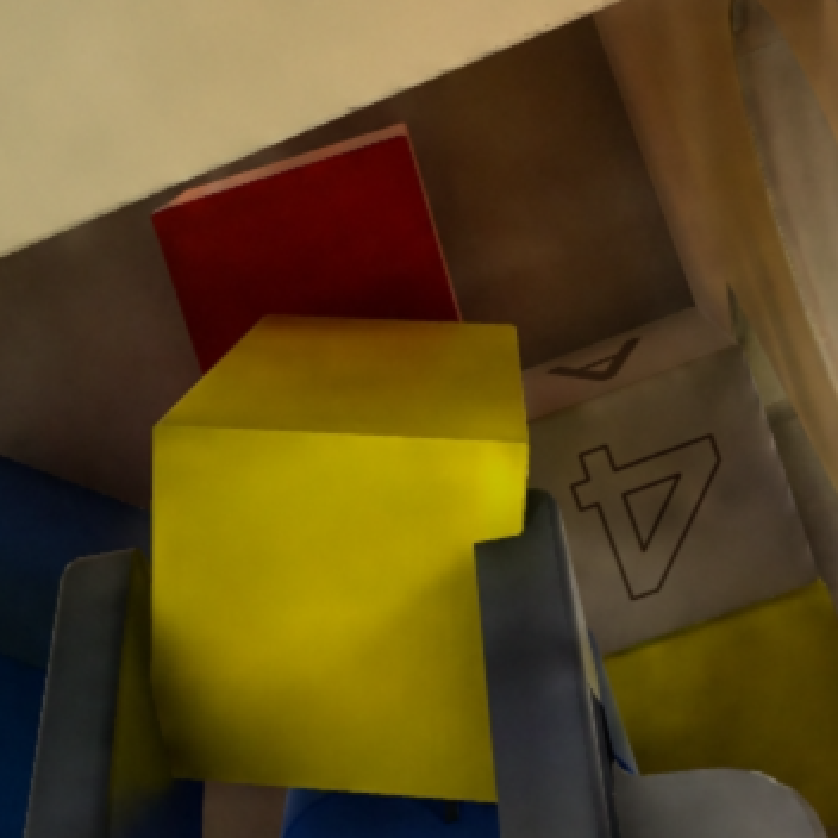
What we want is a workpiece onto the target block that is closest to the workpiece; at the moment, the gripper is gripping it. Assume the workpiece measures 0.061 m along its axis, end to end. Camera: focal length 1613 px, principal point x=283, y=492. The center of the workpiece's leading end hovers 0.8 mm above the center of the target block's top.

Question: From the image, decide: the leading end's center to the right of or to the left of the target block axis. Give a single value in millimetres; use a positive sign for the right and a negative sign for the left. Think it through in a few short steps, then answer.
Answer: Leading end at x=383, y=452, target block at x=352, y=425
Gap along the axis ≈ 0.8 mm
Pushed straight on, it lands at x=383, y=450
Its miss has a component of 30.6 px to the right
Scale that way ≈ 8.92 px/mm
Offset = 30.6 / 8.92 = 3.4 mm
Answer: 3.4

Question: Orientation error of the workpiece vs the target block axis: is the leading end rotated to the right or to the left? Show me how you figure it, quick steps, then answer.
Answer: Leading end at x=383, y=452
50 mm back along its center line: x=342, y=596
If it were straight, that would be at x=375, y=598
The difference has a component of 32.3 px to the left
At about 12.19 px/mm, that's 32.3 / 12.19 = 2.6 mm
Its back end leans asin(2.6 / 50) = 3° that way, so its leading end points to the right
Answer: Right

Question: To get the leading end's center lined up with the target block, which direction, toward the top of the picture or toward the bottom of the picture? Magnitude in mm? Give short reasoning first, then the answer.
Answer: Leading end at x=383, y=452, target block at x=352, y=425
Gap along the axis ≈ 0.8 mm
Pushed straight on, it lands at x=383, y=450
Its miss has a component of 24.7 px toward the bottom of the picture
Scale that way ≈ 8.68 px/mm
Offset = 24.7 / 8.68 = 2.8 mm
Answer: 2.8 mm up

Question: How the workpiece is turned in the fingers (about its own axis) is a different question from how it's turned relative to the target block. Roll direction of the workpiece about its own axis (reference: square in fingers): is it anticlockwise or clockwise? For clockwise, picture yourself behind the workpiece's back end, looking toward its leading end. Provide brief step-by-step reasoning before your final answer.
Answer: Across its leading end, its midline runs from x=260, y=445 to x=507, y=459
Square in the fingers, that would run from x=263, y=473 to x=505, y=431
So it's rolled about 14° clockwise
Answer: Clockwise

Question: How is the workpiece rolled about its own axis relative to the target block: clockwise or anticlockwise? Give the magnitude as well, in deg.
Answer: 19° clockwise

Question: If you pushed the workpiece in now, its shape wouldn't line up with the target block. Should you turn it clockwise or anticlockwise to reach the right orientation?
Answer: Turn it anticlockwise.

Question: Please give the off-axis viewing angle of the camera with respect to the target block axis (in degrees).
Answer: 13

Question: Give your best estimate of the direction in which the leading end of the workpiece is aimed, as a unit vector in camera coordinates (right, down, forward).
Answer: [0.13, -0.26, 0.96]
